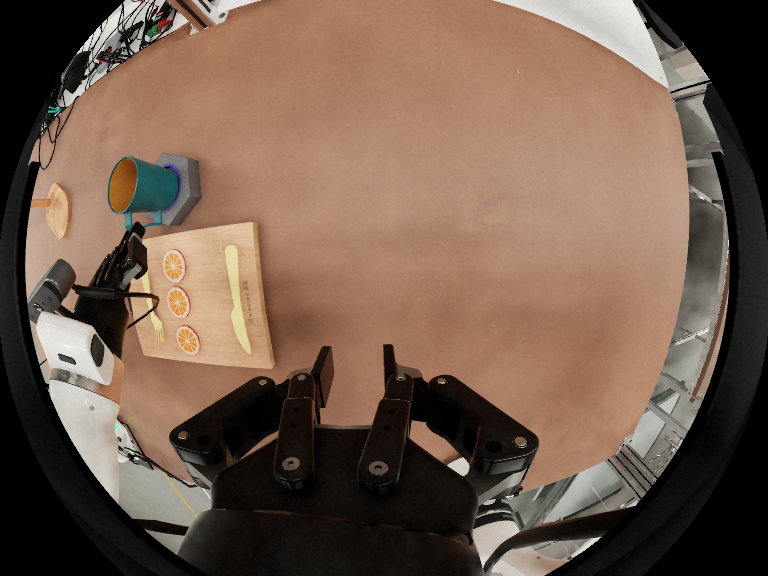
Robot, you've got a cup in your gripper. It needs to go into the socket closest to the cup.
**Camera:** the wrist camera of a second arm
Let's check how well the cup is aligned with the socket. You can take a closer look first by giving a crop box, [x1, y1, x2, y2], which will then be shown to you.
[100, 140, 200, 240]
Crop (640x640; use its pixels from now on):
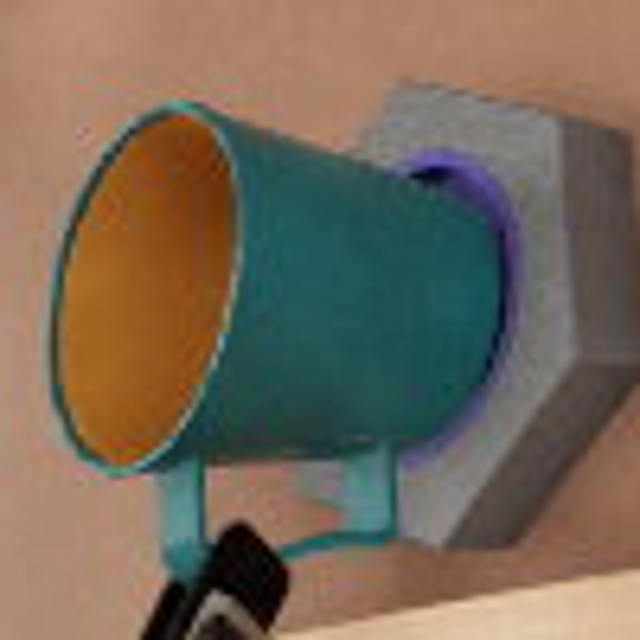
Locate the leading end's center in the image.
[412, 322]
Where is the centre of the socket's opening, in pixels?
[411, 308]
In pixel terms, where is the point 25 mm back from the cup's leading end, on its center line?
[348, 313]
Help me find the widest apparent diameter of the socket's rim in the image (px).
290
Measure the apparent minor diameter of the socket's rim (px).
178
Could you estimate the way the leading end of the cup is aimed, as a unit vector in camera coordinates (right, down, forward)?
[-0.03, -0.20, 0.98]
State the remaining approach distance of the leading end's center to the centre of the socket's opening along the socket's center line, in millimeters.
Can't tell exactly at this size: about 0 to 47 mm. A closer look would settle it.
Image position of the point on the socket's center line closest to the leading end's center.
[403, 307]
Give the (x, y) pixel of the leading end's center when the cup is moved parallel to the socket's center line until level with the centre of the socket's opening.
[420, 323]
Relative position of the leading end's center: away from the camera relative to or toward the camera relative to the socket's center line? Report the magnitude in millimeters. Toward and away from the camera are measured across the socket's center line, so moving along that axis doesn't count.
Hard to tell from this view: somewhere between 8.0 mm toward and 4.0 mm away. A closer look or another angle would help.
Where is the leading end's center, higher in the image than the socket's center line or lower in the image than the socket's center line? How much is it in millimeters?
3.7 mm lower
